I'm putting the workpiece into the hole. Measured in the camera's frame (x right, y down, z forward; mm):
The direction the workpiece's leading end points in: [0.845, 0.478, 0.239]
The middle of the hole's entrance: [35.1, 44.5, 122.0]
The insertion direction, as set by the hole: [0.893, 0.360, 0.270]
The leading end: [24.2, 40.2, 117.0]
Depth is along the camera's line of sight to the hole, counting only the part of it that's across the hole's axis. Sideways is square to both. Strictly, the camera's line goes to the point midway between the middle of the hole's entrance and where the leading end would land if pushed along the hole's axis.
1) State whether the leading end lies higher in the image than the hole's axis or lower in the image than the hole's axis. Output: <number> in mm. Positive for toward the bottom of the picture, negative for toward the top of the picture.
0

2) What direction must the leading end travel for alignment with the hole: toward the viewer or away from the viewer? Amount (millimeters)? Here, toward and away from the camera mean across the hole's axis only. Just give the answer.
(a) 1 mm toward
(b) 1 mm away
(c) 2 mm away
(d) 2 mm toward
c

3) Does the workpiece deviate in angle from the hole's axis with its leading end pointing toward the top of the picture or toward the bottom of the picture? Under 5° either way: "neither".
Down
